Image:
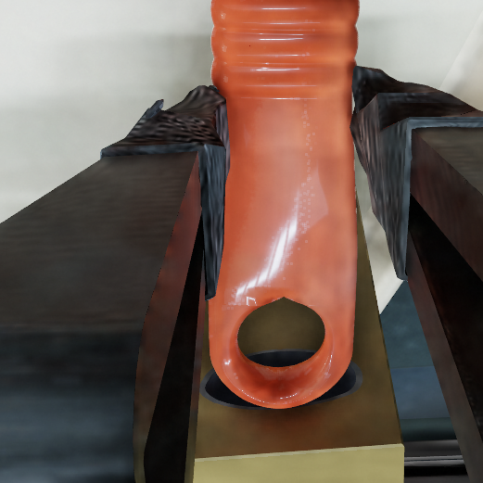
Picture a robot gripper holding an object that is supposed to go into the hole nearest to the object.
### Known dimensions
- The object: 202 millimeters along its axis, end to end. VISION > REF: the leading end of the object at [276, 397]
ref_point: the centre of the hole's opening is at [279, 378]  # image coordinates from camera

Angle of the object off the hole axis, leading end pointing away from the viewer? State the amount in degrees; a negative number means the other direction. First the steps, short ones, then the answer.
Leading end at [276, 397]
50 mm back along its center line: [289, 159]
If it were straight, that would be at [251, 226]
The difference has a component of 71.8 px away from the viewer
At about 5.14 px/mm, that's 71.8 / 5.14 = 14.0 mm
Its back end leans asin(14.0 / 50) = 16° that way, so its leading end points toward the viewer
=> -16
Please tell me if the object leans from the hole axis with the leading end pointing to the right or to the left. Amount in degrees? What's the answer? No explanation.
left, 9 degrees
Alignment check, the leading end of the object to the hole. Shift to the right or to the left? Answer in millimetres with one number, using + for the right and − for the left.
1.0
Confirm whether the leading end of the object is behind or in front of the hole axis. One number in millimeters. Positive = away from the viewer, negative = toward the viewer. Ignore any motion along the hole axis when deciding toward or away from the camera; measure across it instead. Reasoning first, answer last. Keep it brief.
Leading end at [276, 397], hole at [279, 378]
Gap along the axis ≈ 3.2 mm
Pushed straight in, it lands at [278, 406]
Its miss has a component of 28.0 px toward the viewer
Scale that way ≈ 5.16 px/mm
Offset = 28.0 / 5.16 = 5.4 mm
=> -5.4
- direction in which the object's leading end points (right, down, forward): [-0.01, 0.92, 0.38]
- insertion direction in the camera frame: [0.13, 0.77, 0.63]
